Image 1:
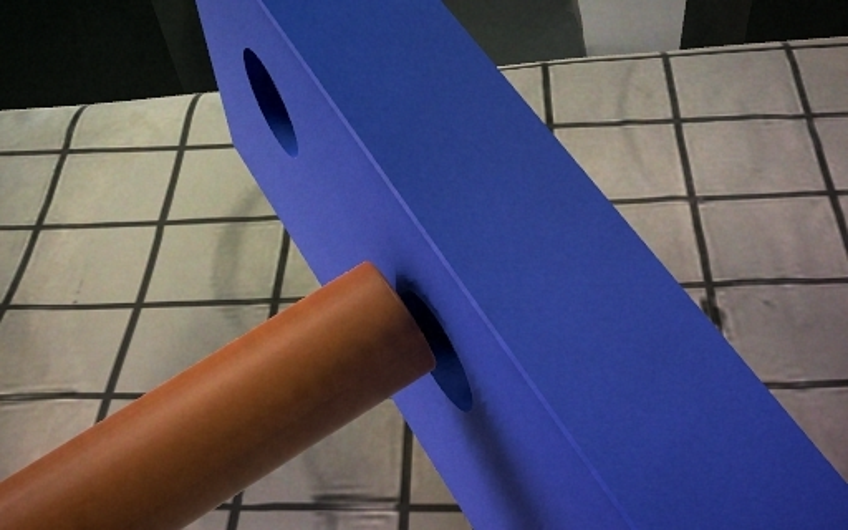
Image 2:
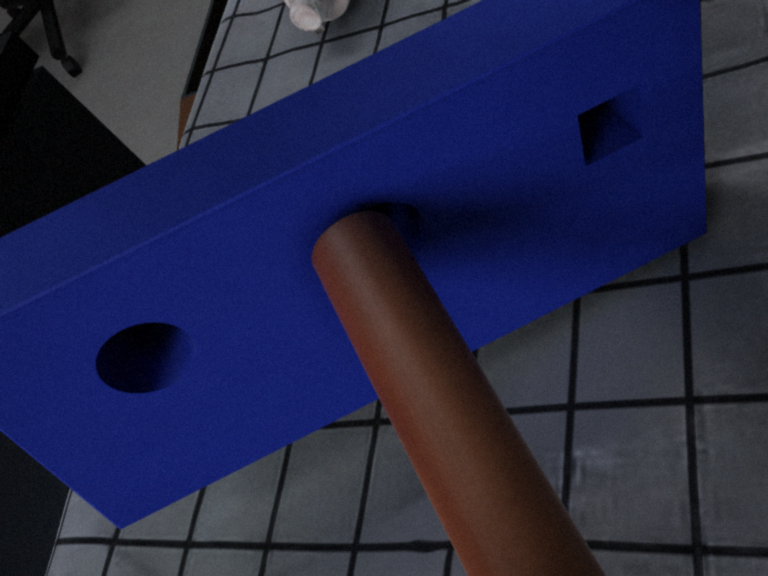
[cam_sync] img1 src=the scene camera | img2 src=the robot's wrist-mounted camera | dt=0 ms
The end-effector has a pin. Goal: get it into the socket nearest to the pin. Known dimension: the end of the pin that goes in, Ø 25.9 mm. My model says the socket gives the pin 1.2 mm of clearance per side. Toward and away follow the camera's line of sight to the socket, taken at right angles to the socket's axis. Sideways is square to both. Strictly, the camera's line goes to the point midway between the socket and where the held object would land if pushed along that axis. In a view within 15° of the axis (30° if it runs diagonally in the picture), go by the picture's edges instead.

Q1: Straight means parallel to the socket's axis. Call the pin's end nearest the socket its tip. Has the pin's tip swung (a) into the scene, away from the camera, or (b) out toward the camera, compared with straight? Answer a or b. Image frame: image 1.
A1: b

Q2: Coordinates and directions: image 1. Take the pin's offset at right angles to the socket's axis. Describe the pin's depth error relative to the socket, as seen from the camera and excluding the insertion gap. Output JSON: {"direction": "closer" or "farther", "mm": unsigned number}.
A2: {"direction": "closer", "mm": 3.5}

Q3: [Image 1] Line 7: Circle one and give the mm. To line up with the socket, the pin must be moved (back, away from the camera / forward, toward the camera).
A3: Back, away from the camera, 3.5 mm

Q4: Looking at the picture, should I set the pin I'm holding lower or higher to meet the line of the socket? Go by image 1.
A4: lower

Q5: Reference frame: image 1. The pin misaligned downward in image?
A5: No

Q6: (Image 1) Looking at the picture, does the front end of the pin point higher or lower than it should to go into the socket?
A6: higher
